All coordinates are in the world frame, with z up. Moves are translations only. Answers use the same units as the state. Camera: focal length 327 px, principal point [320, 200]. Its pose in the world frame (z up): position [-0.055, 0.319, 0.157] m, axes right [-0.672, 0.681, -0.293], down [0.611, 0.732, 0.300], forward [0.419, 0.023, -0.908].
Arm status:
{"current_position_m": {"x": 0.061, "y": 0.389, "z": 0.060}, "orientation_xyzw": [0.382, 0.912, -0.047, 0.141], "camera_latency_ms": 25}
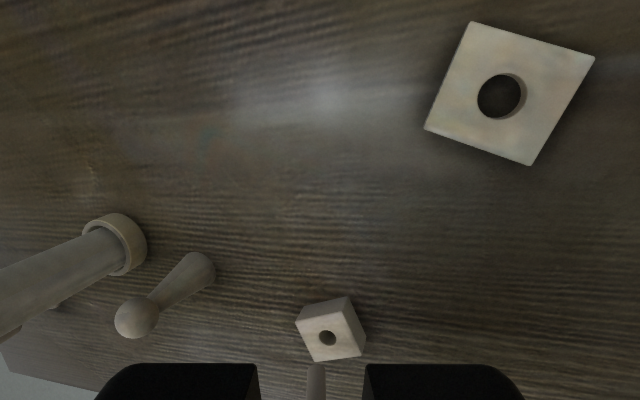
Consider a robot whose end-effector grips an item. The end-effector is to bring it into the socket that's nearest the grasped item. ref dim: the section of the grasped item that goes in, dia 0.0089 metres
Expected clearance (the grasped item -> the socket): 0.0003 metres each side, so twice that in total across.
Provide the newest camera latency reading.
25 ms
